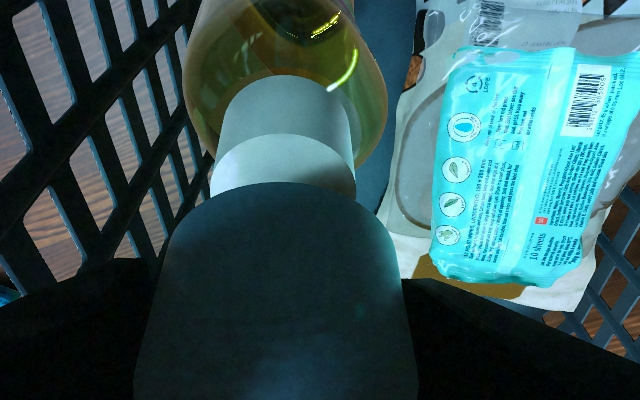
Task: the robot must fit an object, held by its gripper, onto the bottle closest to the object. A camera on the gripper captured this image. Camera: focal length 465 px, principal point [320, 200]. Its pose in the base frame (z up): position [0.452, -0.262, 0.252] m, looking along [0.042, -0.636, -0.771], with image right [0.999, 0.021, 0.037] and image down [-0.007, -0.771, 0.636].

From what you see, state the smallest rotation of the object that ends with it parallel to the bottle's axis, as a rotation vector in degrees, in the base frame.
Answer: [-1, 0, 0]

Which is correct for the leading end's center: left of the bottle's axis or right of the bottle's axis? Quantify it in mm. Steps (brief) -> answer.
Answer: Leading end at [283, 269], bottle at [284, 199]
Gap along the axis ≈ 20.4 mm
Pushed straight on, it lands at [285, 186]
Its miss has a component of 1.2 px right
Scale that way ≈ 5.37 px/mm
Offset = 1.2 / 5.37 = 0.2 mm
Answer: Right, 0.2 mm

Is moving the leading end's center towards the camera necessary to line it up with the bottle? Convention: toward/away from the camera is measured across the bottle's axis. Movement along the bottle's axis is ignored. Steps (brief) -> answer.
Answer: Leading end at [283, 269], bottle at [284, 199]
Gap along the axis ≈ 20.4 mm
Pushed straight on, it lands at [285, 186]
Its miss has a component of 12.8 px towards the camera
Scale that way ≈ 4.18 px/mm
Offset = 12.8 / 4.18 = 3.1 mm
Answer: No

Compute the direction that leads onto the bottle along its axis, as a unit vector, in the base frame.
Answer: [0.00, 0.00, -1.00]

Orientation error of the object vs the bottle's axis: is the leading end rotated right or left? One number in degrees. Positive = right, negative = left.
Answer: 0

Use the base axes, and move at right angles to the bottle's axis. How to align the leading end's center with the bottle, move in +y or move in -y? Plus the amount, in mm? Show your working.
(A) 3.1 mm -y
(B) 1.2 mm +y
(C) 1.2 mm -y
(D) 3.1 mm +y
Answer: Move right ≈ -0.2 mm, along [1.00, -0.05, 0.00]
Move away from the camera ≈ 3.1 mm, along [-0.05, -1.00, 0.00]
y: -0.2 × -0.05 + 3.1 × -1.0 = -3.1 mm
Answer: A

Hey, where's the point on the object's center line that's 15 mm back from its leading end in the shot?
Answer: [279, 360]

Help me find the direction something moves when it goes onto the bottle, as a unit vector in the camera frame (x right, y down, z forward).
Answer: [-0.04, -0.64, 0.77]

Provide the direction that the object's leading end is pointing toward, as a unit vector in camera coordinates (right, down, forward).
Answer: [-0.03, -0.64, 0.76]

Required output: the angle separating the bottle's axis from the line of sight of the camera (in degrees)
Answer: 39 deg

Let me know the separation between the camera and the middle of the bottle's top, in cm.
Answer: 8.8 cm

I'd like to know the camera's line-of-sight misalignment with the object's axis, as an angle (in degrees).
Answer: 49 deg

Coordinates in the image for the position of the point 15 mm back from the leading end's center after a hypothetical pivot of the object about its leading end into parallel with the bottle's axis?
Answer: [280, 359]

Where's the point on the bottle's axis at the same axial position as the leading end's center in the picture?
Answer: [281, 283]

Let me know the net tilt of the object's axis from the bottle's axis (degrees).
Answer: 1 deg
